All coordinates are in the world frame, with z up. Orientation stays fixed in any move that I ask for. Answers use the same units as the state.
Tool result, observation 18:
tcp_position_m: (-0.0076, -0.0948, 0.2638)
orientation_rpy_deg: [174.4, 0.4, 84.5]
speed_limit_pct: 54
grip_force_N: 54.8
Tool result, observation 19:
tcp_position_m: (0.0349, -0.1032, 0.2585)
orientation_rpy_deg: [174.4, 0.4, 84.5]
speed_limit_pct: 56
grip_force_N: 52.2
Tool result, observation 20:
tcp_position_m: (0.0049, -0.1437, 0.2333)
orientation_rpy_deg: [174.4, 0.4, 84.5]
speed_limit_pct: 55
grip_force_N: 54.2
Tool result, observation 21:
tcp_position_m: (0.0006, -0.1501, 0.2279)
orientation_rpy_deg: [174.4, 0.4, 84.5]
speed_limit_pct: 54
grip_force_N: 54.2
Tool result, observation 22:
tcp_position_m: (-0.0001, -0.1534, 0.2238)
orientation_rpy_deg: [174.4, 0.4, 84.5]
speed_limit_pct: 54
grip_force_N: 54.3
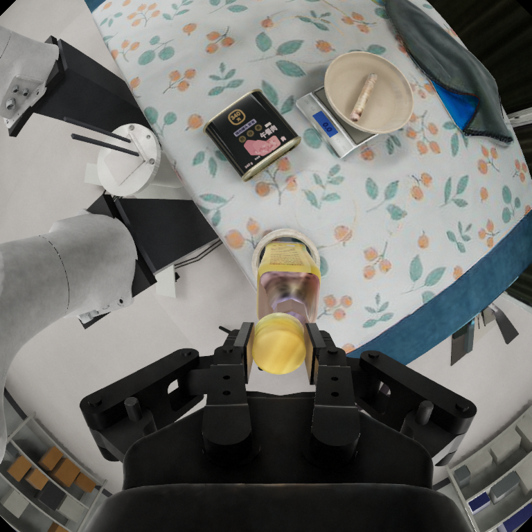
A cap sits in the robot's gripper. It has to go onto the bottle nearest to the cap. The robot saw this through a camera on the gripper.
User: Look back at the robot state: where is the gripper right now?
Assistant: (-0.0001, -0.1534, 0.2238)
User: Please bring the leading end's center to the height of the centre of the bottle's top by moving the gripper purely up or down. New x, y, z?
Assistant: (-0.0001, -0.1534, 0.2167)
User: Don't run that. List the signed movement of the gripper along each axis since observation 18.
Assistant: (0.0075, -0.0586, -0.0400)
